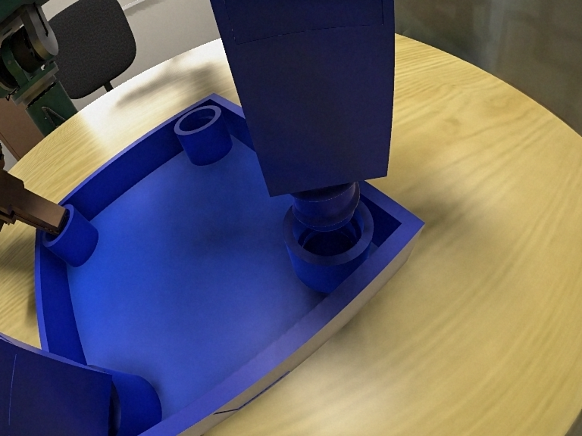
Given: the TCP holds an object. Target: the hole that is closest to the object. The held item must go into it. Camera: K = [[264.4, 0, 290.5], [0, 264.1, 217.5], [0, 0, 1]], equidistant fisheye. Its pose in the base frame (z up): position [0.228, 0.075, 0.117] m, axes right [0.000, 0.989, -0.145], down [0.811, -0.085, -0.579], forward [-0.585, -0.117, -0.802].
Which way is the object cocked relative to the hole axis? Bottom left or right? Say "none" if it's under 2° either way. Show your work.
Bottom at (325, 209)
50 mm back along its center line: (307, 66)
If it were straight, that would be at (312, 71)
The difference has a component of 4.8 px left
At about 4.47 px/mm, that's 4.8 / 4.47 = 1.1 mm
Its tail end leans asin(1.1 / 50) = 1° that way, so its bottom points right
=> none

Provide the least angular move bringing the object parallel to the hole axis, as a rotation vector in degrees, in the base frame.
[-1, 4, 0]

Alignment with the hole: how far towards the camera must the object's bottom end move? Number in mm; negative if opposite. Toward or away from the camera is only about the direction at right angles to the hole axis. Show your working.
Bottom at (325, 209), hole at (327, 224)
Gap along the axis ≈ 1.7 mm
Pushed straight in, it lands at (325, 212)
Its miss has a component of 12.2 px farther from the camera
Scale that way ≈ 2.34 px/mm
Offset = 12.2 / 2.34 = 5.2 mm
=> 5.2

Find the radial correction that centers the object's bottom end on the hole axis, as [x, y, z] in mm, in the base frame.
[5.2, 0.4, 0.0]

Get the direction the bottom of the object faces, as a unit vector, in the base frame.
[0.07, 0.02, -1.00]

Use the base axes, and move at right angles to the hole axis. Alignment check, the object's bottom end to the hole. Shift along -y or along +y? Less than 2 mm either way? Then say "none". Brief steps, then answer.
Move right ≈ 0.6 mm, along [0.03, 1.00, 0.00]
Move farther from the camera ≈ -5.2 mm, along [-1.00, 0.03, 0.00]
y: 0.6 × 1.0 + -5.2 × 0.03 = 0.4 mm
=> none

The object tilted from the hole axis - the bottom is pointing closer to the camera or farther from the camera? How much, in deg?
Closer, 4°

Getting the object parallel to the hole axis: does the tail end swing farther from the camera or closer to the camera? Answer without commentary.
Closer
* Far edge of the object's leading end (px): (323, 188)
